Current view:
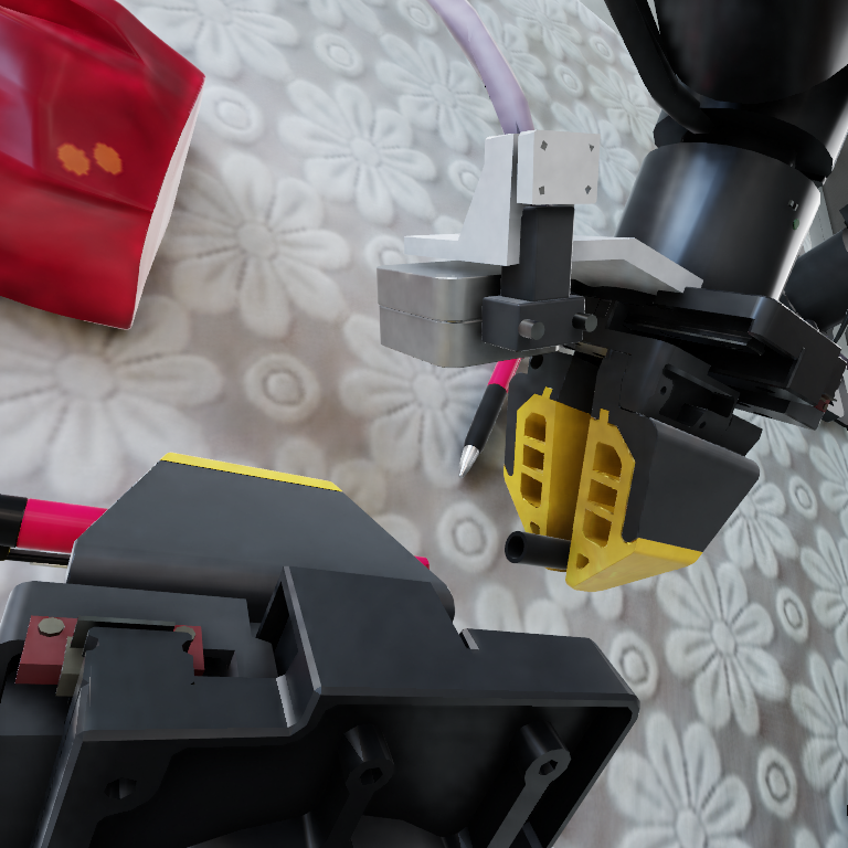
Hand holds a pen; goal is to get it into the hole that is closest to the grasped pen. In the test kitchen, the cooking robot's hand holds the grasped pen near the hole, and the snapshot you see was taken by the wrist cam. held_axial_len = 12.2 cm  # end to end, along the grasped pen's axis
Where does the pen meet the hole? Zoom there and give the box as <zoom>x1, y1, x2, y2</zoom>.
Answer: <zoom>380, 490, 590, 700</zoom>
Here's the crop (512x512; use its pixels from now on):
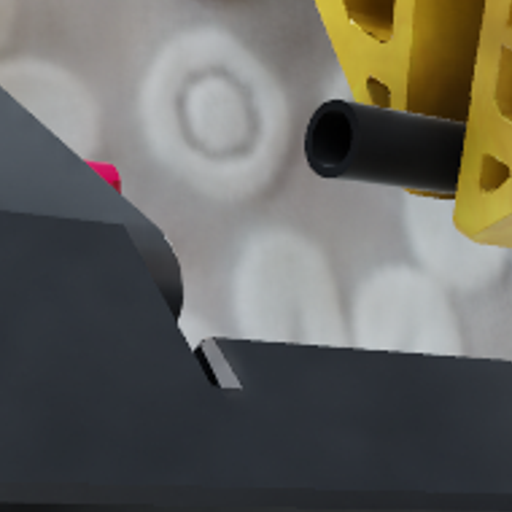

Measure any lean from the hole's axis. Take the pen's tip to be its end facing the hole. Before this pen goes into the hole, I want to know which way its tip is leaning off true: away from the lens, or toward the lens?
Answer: Toward the lens

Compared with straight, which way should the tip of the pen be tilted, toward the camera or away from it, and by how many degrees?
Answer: Away from the camera, 6.1°

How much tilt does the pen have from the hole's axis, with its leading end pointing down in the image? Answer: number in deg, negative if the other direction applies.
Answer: 0.1

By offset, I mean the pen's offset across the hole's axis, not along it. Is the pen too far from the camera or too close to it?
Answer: Too close to the camera, by 4 mm.
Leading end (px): (104, 196)
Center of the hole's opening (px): (331, 138)
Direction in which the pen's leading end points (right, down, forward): [0.85, 0.21, 0.48]
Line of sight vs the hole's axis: 45.6 degrees
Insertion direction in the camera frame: [0.80, 0.22, 0.56]
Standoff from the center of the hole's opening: 39 mm
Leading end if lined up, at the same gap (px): (97, 101)
